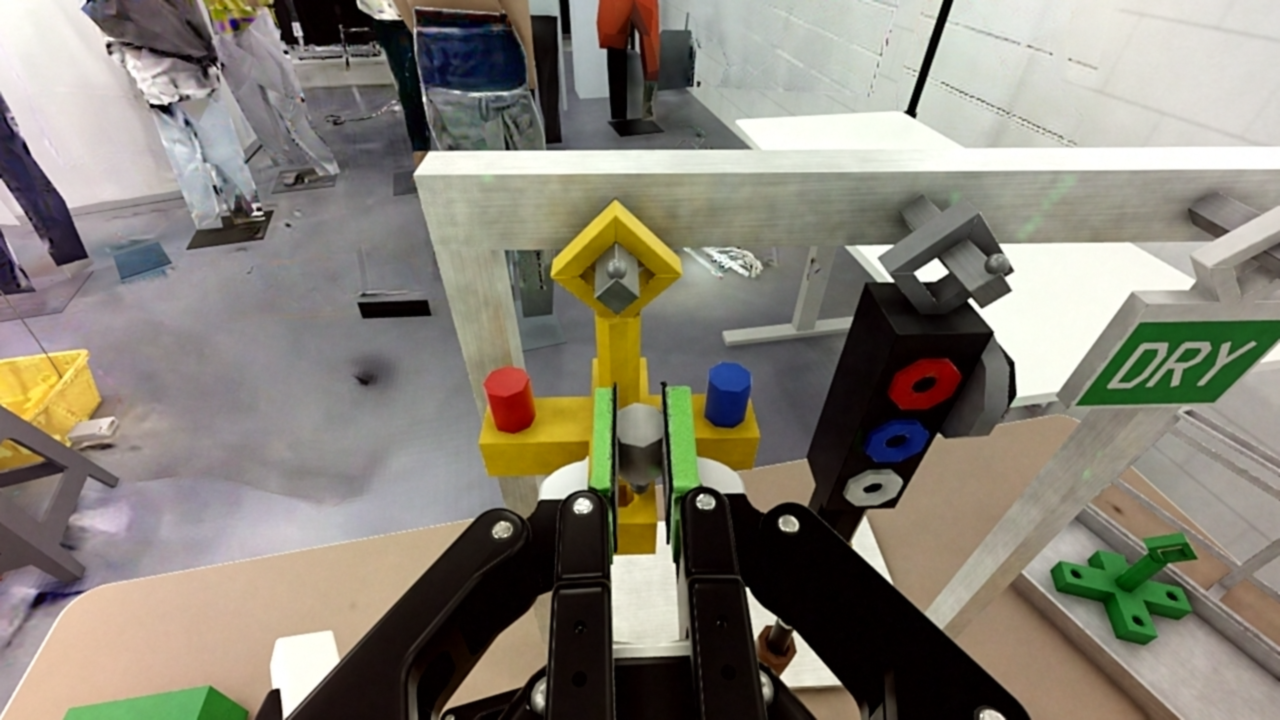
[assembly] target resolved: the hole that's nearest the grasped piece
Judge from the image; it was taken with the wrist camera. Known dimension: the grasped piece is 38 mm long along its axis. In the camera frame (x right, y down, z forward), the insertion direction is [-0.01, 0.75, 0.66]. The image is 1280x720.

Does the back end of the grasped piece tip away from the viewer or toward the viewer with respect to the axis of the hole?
Toward
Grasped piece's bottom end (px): [639, 491]
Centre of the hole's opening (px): [621, 493]
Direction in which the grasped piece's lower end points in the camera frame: [0.00, 0.70, 0.71]
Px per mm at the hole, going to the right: 2.9
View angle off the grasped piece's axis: 31°
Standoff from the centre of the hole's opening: 1.4 mm
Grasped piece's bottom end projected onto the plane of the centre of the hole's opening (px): [639, 493]
